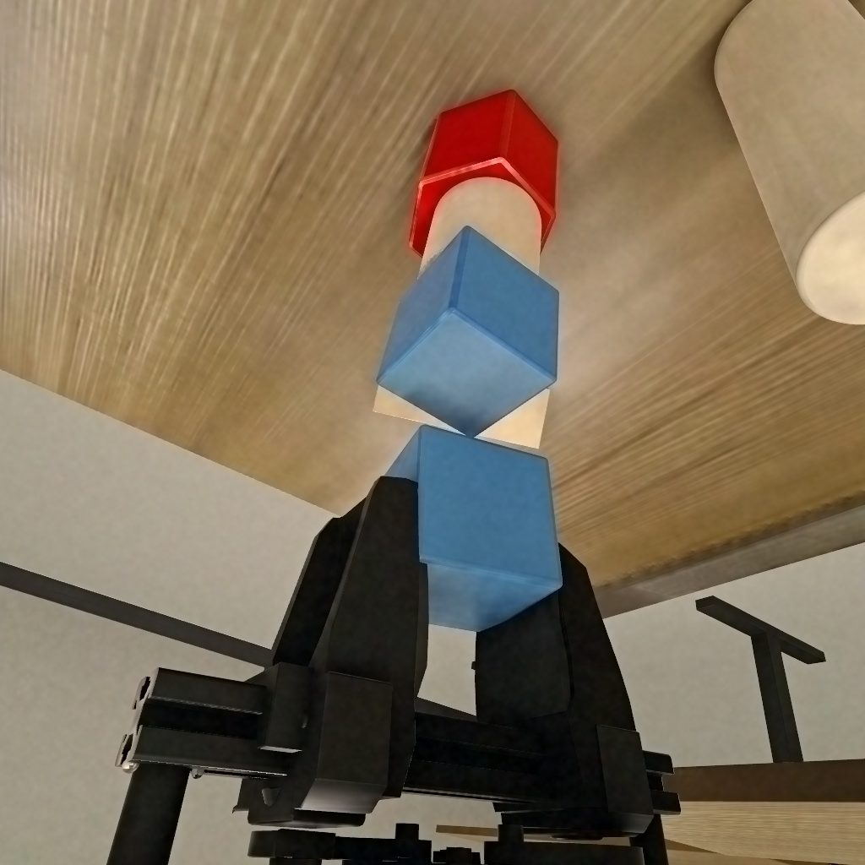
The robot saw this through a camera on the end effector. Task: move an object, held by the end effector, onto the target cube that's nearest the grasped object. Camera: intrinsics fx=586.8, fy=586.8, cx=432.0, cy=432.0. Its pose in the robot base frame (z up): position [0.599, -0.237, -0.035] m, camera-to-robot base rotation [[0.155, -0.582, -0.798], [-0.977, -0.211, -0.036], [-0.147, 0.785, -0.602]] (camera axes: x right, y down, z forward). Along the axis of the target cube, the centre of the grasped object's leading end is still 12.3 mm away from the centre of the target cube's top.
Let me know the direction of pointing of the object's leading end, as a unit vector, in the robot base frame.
[0.00, 0.13, -0.99]
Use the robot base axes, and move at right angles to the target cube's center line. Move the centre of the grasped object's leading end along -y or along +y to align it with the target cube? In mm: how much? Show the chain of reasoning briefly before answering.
Move right ≈ -1.5 mm, along [0.10, -0.99, 0.00]
Move farther from the camera ≈ -17.0 mm, along [-0.99, -0.10, 0.00]
y: -1.5 × -0.99 + -17.0 × -0.1 = 3.2 mm
Answer: +y, 3.2 mm
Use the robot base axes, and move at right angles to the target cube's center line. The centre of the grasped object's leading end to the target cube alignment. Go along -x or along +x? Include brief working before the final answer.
Move right ≈ -1.5 mm, along [0.10, -0.99, 0.00]
Move farther from the camera ≈ -17.0 mm, along [-0.99, -0.10, 0.00]
x: -1.5 × 0.1 + -17.0 × -0.99 = 16.7 mm
Answer: +x
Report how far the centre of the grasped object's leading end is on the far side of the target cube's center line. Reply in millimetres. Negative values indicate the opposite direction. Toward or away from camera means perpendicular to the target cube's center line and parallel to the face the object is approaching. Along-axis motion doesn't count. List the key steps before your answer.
Leading end at [455, 475], target cube at [462, 382]
Gap along the axis ≈ 12.3 mm
Pushed straight on, it lands at [462, 431]
Its miss has a component of 48.9 px farther from the camera
Scale that way ≈ 2.89 px/mm
Offset = 48.9 / 2.89 = 16.9 mm
Answer: 16.9
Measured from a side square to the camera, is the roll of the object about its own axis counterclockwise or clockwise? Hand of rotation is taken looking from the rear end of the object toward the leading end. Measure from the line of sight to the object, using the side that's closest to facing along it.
clockwise
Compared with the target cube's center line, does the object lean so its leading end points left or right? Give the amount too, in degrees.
left, 8 deg
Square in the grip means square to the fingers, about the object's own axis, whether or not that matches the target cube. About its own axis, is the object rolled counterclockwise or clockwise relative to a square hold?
counterclockwise
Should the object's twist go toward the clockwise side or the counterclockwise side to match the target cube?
clockwise
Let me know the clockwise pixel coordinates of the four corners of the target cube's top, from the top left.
[371, 383], [450, 307], [561, 381], [472, 440]
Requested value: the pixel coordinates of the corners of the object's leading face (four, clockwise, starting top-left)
[419, 420], [551, 456], [483, 518], [369, 492]
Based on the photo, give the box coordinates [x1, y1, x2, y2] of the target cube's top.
[371, 307, 561, 440]
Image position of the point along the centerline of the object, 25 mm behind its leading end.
[456, 584]
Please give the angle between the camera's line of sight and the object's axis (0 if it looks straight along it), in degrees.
58 deg
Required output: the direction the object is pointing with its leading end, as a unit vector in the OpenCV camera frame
[0.02, -0.81, 0.59]
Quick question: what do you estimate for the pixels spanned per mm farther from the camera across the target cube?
3.2
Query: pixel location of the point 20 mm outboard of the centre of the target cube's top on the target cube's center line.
[450, 459]
